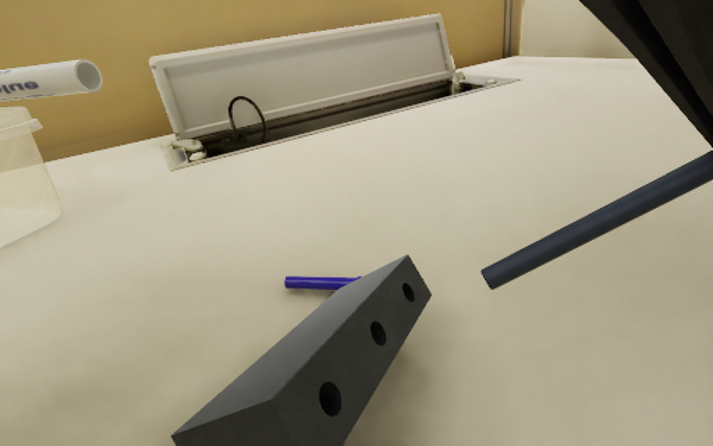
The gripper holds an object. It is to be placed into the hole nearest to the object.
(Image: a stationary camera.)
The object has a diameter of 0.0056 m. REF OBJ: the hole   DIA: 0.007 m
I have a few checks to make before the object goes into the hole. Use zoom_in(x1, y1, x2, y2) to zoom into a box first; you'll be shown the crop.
zoom_in(340, 106, 680, 446)
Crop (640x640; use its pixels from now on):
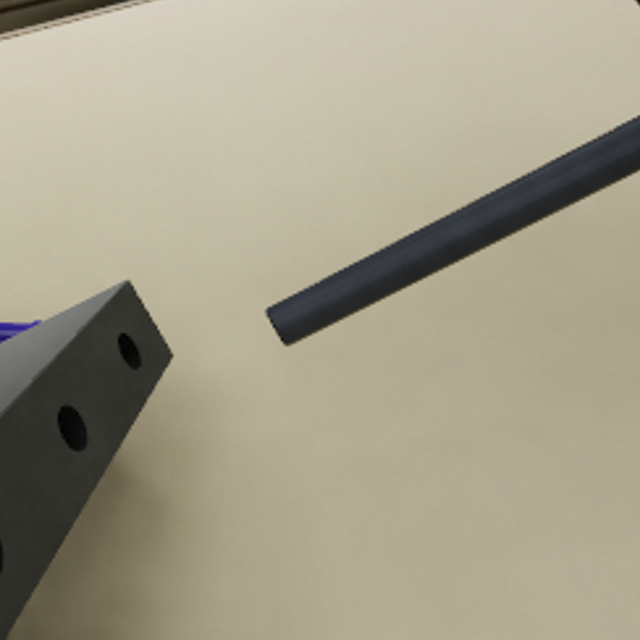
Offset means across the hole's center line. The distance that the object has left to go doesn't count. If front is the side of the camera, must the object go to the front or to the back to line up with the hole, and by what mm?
To the front, 3.3 mm.
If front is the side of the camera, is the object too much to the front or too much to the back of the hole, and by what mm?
Too much to the back, 3.3 mm.
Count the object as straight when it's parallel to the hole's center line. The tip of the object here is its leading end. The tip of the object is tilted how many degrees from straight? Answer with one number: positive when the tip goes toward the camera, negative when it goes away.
+14°
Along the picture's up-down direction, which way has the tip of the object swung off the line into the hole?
Downward
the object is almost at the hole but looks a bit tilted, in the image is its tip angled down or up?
its tip is angled down.
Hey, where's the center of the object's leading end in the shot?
[274, 328]
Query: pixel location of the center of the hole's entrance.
[72, 428]
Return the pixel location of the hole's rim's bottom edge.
[82, 451]
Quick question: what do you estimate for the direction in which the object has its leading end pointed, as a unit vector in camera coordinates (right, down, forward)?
[-0.83, 0.50, 0.24]
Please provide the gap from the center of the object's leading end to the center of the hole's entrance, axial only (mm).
32.6 mm
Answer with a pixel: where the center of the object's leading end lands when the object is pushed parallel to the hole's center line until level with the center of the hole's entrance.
[78, 410]
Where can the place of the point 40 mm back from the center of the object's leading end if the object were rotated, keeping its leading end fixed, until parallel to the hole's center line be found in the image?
[620, 184]
